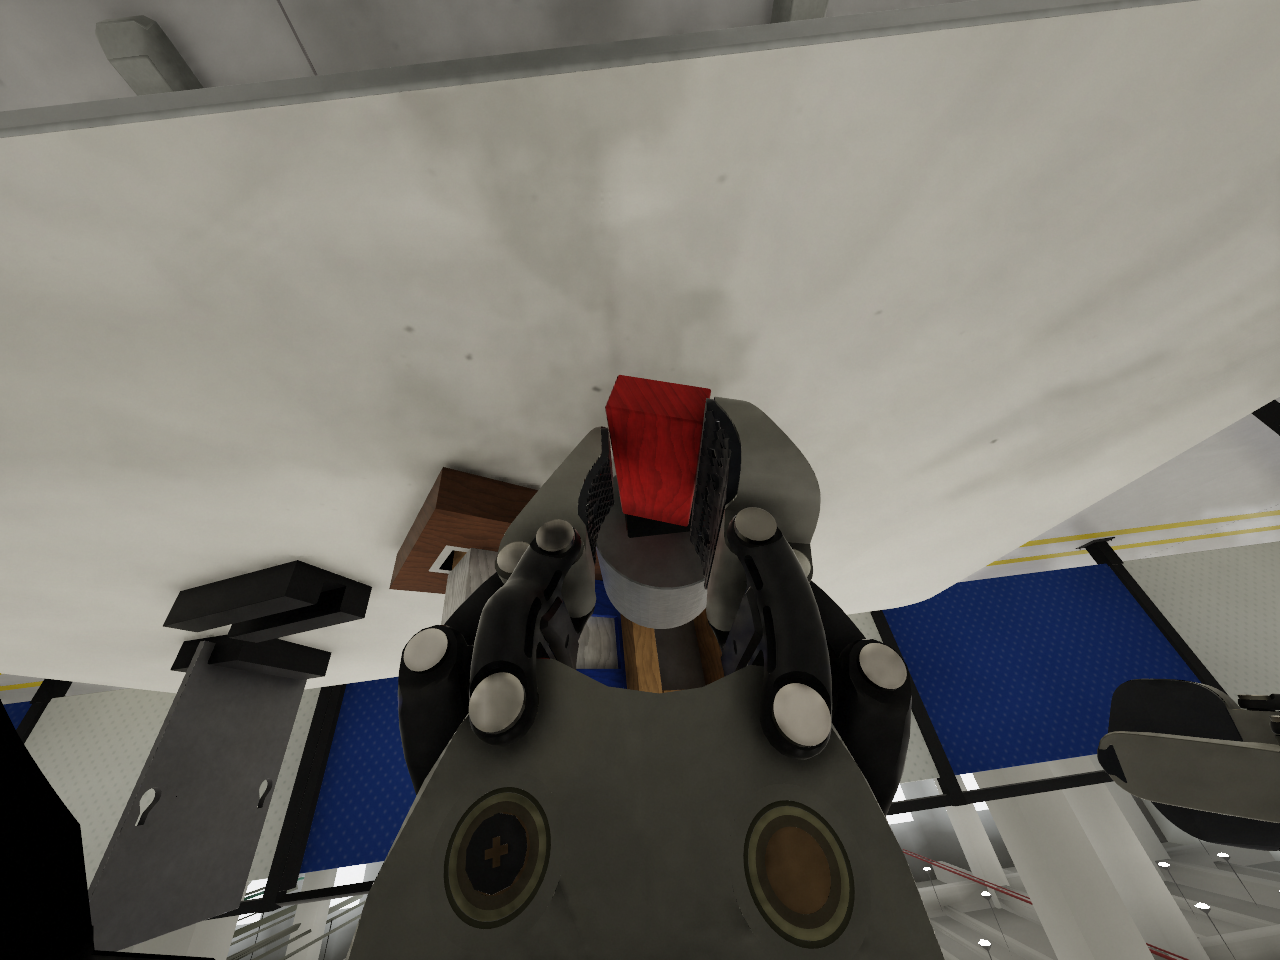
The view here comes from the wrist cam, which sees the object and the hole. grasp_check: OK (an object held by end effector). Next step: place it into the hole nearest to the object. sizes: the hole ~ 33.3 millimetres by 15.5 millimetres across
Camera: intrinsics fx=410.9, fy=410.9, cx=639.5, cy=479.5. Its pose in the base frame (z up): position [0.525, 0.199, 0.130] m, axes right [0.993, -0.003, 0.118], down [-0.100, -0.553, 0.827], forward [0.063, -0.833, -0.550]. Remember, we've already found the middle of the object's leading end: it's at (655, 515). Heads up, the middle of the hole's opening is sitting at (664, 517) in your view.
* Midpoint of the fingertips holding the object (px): (654, 438)
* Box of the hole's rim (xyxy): [623, 497, 707, 538]
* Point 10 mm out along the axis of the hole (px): (665, 505)
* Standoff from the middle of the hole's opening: 2.0 mm
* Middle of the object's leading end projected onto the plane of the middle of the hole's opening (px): (655, 517)
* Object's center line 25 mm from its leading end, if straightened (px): (657, 482)
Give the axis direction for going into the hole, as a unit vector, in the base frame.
[0.00, -1.00, 0.00]
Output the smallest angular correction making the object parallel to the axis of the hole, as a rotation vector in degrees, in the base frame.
[1, 0, -1]
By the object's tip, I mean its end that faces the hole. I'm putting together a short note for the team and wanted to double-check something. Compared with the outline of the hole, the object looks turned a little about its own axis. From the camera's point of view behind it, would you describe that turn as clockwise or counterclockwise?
Clockwise
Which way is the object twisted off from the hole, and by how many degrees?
Clockwise, 21°
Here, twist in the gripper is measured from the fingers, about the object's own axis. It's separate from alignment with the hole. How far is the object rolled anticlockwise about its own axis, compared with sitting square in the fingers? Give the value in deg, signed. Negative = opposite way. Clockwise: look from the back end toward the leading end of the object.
-12
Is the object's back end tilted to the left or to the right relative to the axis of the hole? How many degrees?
Left, 1°
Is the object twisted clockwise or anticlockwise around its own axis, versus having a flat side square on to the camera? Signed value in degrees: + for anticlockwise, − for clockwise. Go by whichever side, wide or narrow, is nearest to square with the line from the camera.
-11
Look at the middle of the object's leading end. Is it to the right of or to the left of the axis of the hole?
Left
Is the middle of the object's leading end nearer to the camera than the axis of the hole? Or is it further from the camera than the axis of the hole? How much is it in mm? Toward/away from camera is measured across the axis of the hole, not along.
Nearer, 0.6 mm
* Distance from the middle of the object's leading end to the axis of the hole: 3.8 mm
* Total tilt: 1°
